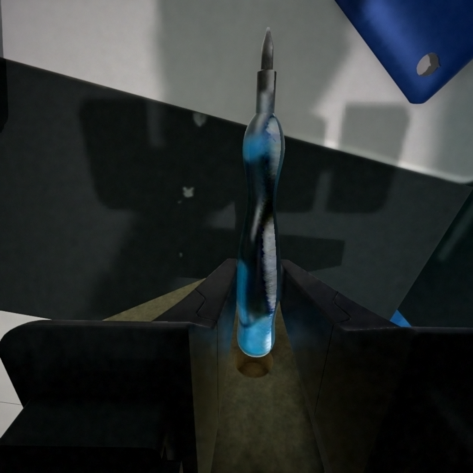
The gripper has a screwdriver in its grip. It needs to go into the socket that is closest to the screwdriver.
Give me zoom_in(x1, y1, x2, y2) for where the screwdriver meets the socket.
zoom_in(150, 210, 350, 410)
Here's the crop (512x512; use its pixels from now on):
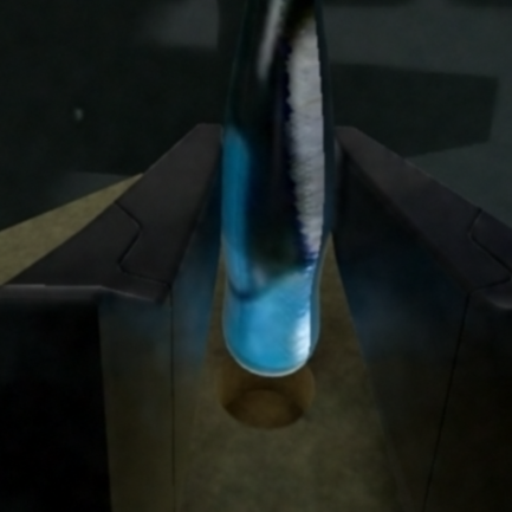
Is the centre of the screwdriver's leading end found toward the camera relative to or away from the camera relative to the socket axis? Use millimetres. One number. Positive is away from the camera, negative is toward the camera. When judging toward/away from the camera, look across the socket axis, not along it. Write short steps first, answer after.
Leading end at (269, 350), socket at (264, 383)
Gap along the axis ≈ 3.7 mm
Pushed straight in, it lands at (269, 365)
Its miss has a component of 17.9 px away from the camera
Scale that way ≈ 4.67 px/mm
Offset = 17.9 / 4.67 = 3.8 mm
So: 3.8
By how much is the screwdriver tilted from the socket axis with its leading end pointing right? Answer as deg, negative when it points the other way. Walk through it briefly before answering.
Leading end at (269, 350)
50 mm back along its center line: (281, 96)
If it were straight, that would be at (275, 106)
The difference has a component of 6.2 px right
At about 6.64 px/mm, that's 6.2 / 6.64 = 0.9 mm
Its tail end leans asin(0.9 / 50) = 1° that way, so its leading end points left
So: -1
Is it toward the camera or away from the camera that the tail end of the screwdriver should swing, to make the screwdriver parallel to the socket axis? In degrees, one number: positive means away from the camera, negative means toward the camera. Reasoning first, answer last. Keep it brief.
If it were straight, the screwdriver would be seen about 42° from end-on
It's seen about 46° from end-on
Its tail end leans 46 - 42 = 4° away from the camera, so its leading end points toward the camera
So: -4
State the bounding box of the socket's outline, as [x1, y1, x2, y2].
[214, 342, 314, 429]
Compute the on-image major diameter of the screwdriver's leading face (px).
80 px
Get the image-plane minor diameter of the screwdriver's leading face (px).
59 px
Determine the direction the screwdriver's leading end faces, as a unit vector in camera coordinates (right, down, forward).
[-0.01, 0.93, 0.36]
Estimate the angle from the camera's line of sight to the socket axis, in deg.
39°
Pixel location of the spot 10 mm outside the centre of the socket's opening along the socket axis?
(265, 342)
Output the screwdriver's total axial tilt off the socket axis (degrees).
4°
